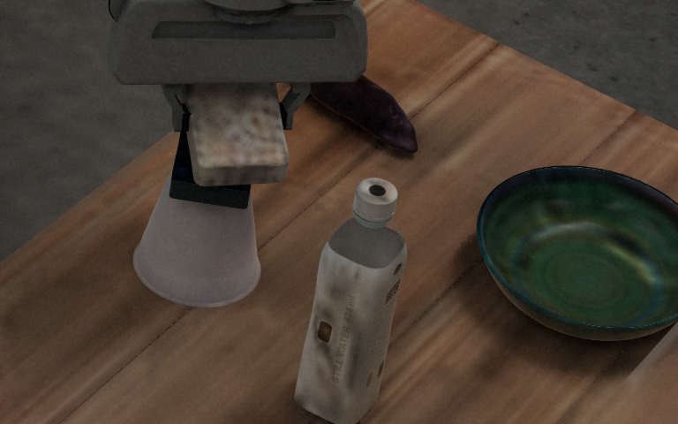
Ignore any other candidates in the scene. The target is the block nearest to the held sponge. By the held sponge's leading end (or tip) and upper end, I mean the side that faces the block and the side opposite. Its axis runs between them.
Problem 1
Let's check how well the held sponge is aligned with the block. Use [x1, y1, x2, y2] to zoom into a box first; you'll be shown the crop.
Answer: [100, 20, 340, 260]
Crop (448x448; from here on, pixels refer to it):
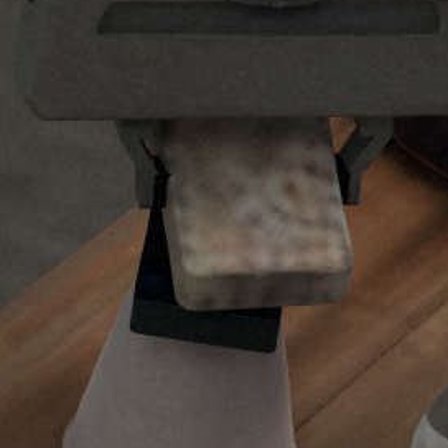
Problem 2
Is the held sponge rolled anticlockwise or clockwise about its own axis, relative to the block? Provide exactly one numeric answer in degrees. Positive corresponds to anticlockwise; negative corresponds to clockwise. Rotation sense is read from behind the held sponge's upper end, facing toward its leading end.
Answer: +14.5
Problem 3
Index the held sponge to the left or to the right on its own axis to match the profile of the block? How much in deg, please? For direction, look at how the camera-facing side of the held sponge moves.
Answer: left, 14.5°
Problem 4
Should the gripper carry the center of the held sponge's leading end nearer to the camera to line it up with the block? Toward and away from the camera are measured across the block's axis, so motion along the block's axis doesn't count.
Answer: no
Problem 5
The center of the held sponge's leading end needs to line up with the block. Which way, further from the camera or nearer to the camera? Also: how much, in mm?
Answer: further, 15.0 mm
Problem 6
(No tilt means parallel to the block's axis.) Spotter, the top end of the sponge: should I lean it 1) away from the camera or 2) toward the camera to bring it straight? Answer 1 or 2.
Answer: 1
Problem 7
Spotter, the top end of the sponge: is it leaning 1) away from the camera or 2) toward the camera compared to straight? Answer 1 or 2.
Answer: 2
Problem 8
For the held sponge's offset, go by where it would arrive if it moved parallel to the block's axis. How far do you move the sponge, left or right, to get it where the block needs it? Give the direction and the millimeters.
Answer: 10.0 mm left
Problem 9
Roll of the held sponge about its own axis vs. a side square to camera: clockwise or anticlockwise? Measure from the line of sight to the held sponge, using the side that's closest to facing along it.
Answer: anticlockwise
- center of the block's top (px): (219, 203)
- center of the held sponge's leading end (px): (244, 199)
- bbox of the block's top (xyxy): [134, 106, 300, 305]
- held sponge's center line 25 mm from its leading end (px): (252, 162)
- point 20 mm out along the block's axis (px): (225, 166)
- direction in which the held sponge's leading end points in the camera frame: [-0.17, 0.59, 0.79]
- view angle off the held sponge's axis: 38.9°
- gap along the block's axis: 15.9 mm
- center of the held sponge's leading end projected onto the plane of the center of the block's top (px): (239, 228)
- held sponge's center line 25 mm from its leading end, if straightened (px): (251, 152)
